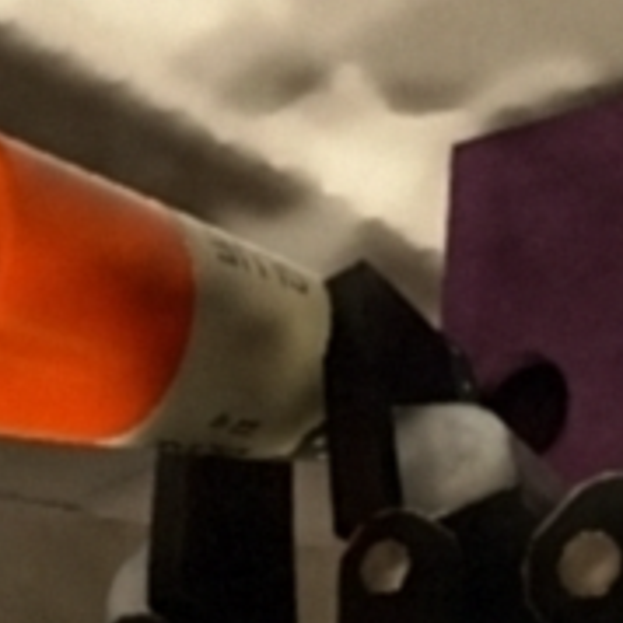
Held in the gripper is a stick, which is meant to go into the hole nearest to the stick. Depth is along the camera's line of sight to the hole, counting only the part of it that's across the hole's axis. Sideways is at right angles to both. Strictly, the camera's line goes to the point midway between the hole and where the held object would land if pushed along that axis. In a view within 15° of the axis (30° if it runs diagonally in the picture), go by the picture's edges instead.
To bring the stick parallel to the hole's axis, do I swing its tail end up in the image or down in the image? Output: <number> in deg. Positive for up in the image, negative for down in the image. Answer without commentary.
4.5
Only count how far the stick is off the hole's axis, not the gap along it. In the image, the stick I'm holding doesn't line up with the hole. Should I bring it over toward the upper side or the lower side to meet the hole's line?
upper
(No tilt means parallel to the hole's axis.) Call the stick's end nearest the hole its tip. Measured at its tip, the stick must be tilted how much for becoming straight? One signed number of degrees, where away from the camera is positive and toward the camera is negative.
-10.7°
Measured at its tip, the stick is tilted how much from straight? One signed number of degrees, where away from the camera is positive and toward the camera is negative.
+10.7°
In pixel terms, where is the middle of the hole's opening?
(511, 407)
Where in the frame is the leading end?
(413, 398)
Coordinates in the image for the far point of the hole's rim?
(464, 385)
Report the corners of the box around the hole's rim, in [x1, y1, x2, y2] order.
[457, 348, 568, 469]
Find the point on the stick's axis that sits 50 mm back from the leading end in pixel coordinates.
(234, 353)
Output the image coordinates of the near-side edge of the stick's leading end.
(473, 427)
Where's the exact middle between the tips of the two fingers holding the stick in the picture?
(297, 349)
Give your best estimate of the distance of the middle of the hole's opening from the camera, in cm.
17.4 cm
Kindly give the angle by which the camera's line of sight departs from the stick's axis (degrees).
27.6°
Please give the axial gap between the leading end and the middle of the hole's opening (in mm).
36.1 mm
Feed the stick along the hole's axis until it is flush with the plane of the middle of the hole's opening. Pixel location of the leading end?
(505, 440)
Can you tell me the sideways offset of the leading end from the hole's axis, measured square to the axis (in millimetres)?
7.4 mm
